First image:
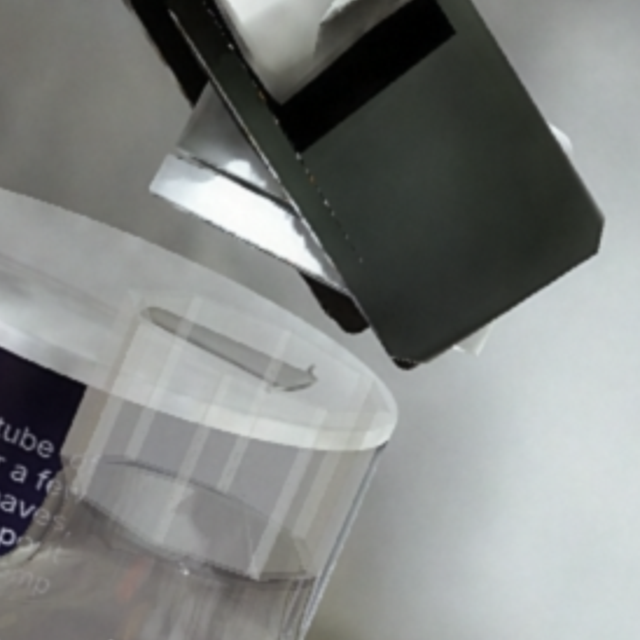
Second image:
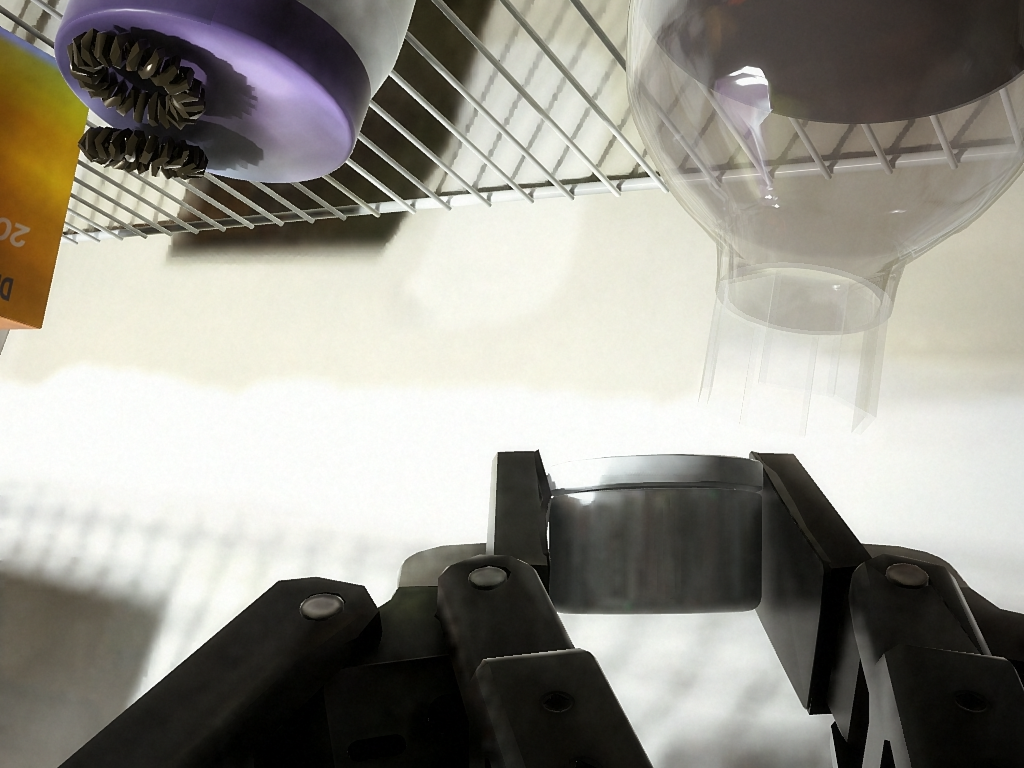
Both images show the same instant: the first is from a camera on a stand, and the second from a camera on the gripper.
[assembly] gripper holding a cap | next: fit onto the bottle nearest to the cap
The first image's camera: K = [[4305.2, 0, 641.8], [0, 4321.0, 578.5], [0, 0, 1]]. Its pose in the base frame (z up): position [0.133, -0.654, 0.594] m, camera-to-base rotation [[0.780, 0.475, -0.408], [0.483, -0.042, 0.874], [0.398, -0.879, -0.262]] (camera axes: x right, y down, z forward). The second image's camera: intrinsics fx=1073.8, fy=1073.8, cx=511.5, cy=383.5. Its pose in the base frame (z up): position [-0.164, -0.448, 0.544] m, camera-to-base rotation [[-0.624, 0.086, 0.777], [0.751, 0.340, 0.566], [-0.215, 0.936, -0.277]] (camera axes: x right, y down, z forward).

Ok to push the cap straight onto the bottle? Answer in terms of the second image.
Not yet. Swing the cap's back end 12° left and 8° toward the camera, pivoting on its leading end. Shift the cap 17.1 mm right and 3.3 mm away from the camera. Then push it straight on.
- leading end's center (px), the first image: (312, 276)
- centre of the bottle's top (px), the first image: (259, 349)
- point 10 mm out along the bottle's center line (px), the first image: (301, 250)
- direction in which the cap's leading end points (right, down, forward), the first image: [-0.45, 0.89, 0.02]
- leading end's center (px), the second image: (653, 466)
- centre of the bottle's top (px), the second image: (782, 412)
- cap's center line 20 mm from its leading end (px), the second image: (658, 607)
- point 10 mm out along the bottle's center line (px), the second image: (772, 477)
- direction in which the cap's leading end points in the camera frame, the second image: [-0.01, -0.98, 0.19]
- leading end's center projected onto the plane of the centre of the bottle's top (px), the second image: (668, 387)
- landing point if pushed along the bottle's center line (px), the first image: (259, 403)

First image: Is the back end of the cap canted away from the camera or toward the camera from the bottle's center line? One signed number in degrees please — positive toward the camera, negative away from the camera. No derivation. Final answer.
-14

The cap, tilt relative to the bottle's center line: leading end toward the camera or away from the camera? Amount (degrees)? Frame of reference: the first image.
toward, 14°
